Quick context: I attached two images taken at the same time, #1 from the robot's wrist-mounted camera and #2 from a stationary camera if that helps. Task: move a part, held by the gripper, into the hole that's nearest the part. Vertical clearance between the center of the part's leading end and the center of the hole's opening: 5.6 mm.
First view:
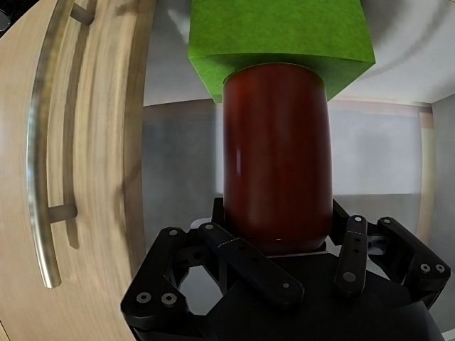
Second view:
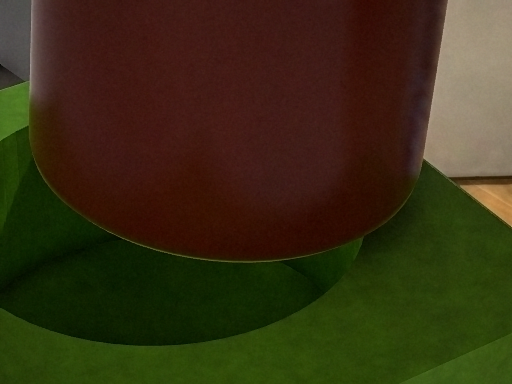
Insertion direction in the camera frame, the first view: [0.00, -1.00, -0.03]
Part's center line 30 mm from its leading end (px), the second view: (237, 15)
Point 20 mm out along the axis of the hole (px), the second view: (155, 119)
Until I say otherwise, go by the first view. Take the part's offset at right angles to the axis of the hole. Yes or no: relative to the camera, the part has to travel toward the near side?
No
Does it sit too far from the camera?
No.
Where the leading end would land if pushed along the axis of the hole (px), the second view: (224, 183)
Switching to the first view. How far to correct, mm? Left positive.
0.9 mm
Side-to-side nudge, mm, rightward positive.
-0.9 mm
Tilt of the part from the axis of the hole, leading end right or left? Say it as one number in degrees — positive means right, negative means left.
-1
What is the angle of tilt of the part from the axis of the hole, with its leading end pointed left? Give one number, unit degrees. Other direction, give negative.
+1
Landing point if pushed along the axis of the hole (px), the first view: (273, 77)
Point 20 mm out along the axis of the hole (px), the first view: (273, 109)
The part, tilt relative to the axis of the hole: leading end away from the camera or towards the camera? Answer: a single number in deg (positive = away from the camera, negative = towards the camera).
+4
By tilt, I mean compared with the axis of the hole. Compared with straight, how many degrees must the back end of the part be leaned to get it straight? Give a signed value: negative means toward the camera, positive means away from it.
+4°
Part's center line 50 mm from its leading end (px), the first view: (277, 154)
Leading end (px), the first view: (273, 84)
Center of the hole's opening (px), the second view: (156, 211)
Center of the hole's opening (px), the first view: (272, 84)
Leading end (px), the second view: (224, 158)
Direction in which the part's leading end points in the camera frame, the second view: [-0.08, 0.83, 0.55]
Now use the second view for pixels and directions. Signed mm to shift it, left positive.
12.5 mm
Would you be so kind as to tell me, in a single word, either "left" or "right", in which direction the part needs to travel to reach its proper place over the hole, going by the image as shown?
left
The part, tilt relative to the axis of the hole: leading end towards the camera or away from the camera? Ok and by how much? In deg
Towards, 2 degrees
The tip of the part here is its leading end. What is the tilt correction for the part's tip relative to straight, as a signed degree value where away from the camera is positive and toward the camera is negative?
+2°
